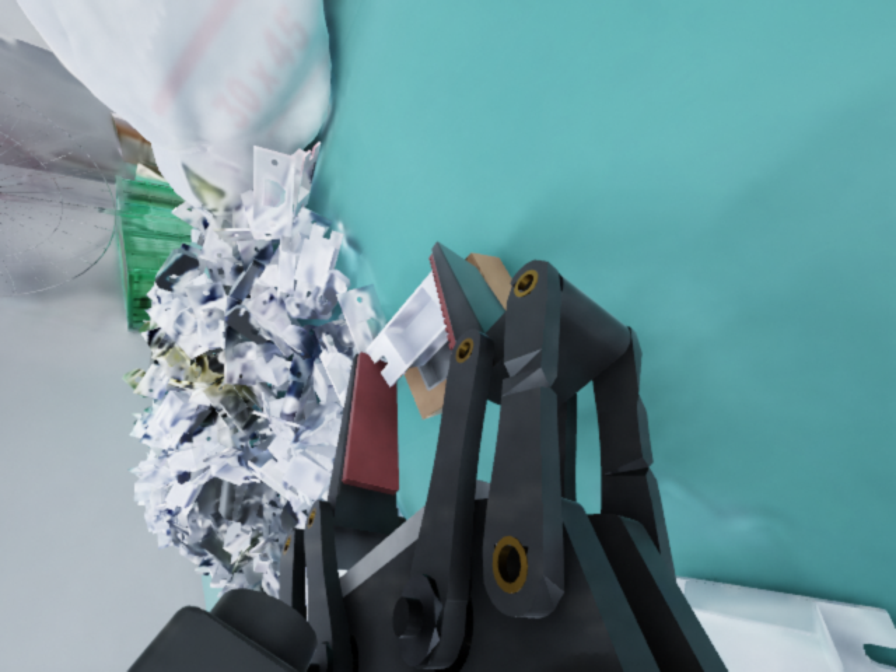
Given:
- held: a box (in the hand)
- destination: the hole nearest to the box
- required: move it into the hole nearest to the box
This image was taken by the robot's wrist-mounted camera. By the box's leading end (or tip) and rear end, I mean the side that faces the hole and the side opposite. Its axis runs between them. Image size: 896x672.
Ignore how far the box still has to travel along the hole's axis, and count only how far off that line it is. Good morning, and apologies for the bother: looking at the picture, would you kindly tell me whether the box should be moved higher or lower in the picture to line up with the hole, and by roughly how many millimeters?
Lower, by 13.1 mm
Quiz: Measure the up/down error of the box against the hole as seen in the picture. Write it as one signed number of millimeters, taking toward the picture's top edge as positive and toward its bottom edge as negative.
+13.1 mm
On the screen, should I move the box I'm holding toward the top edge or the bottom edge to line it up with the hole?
bottom
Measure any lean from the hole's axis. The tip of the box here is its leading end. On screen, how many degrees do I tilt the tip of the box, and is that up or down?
5°, up
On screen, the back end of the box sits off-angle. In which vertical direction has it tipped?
Up
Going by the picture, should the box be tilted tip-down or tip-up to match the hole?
tip-up
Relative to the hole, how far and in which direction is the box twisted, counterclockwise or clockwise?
It's twisted 12° counterclockwise.
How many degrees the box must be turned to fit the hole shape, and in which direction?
12° clockwise
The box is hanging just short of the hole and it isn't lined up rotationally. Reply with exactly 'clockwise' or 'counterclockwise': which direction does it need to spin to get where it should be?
clockwise
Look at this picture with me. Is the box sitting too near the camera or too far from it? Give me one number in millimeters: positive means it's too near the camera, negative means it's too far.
+2.9 mm
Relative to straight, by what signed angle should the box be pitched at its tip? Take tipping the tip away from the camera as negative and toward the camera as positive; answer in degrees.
+13°
